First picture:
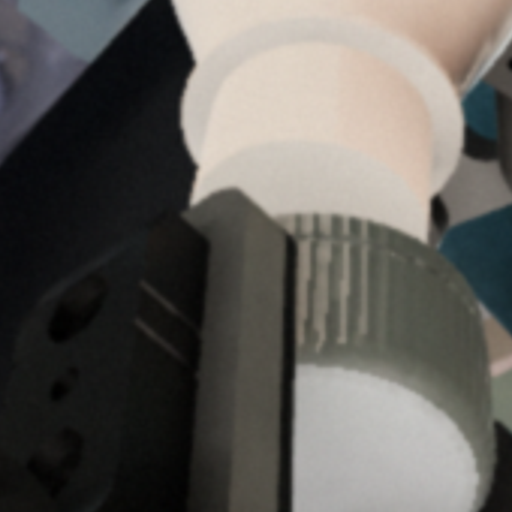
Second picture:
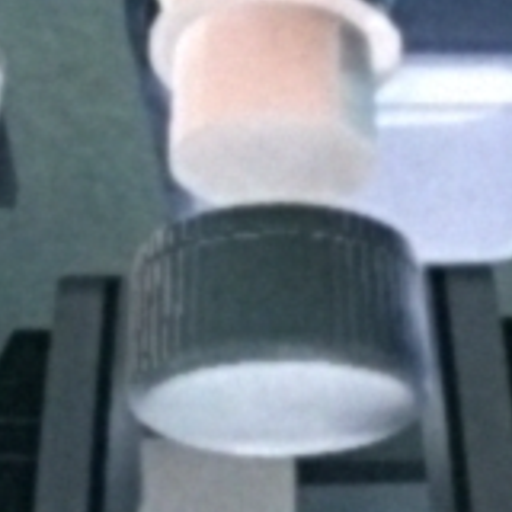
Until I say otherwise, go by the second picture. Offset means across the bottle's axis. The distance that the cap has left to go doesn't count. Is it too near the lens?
Yes
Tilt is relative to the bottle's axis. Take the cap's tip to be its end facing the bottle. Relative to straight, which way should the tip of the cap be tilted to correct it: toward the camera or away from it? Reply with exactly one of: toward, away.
toward
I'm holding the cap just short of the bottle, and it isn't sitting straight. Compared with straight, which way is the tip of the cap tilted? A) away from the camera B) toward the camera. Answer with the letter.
A
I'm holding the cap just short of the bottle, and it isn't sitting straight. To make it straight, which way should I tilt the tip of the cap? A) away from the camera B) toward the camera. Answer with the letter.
B
